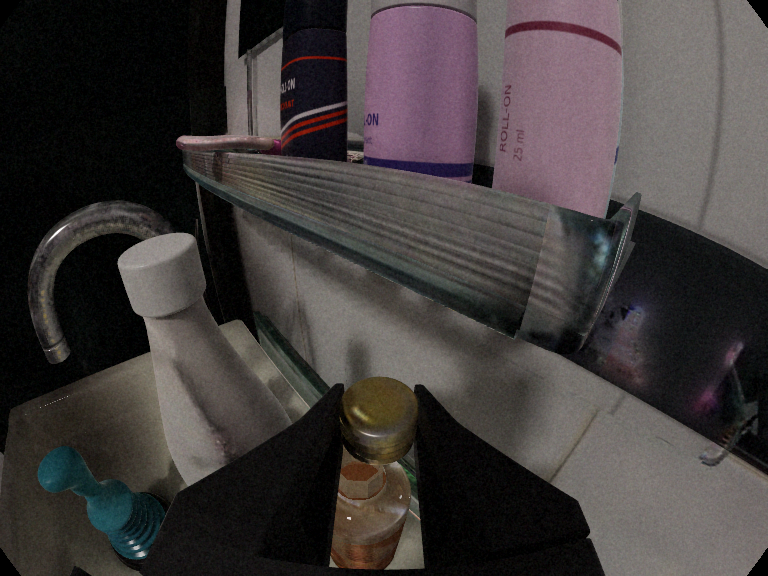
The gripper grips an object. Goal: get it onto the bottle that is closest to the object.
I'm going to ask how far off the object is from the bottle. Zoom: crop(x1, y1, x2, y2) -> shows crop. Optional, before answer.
crop(290, 330, 450, 490)
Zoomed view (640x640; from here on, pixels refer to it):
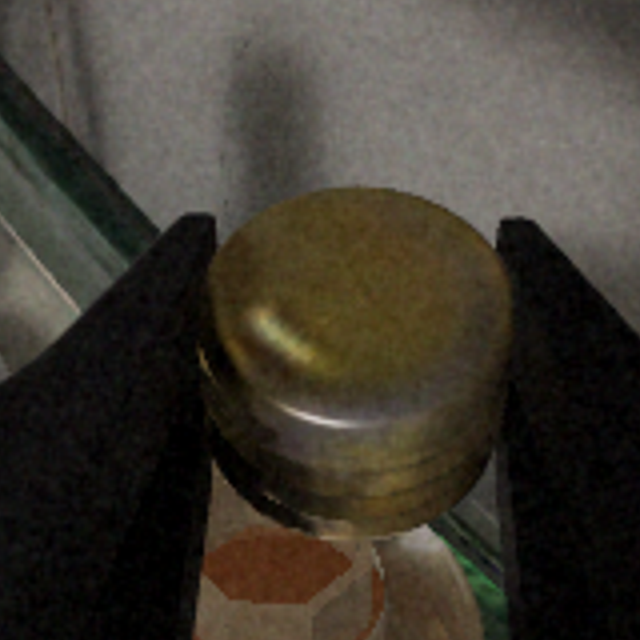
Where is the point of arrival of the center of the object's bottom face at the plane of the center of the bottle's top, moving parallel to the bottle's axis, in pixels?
(348, 507)
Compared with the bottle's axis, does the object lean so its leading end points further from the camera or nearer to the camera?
further
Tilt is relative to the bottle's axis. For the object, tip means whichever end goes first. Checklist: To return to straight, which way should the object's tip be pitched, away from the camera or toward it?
The tip should be pitched 4.5° toward the camera.
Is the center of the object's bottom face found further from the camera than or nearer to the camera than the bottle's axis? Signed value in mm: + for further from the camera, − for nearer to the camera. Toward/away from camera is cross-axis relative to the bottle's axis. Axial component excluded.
2.4
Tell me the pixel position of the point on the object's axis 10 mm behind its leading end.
(353, 351)
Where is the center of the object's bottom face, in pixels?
(350, 411)
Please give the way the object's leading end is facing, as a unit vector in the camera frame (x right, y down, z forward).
[-0.04, 0.83, 0.55]
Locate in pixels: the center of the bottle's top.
(271, 528)
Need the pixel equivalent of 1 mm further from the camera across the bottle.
8.5
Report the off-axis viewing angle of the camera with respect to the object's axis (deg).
30.5
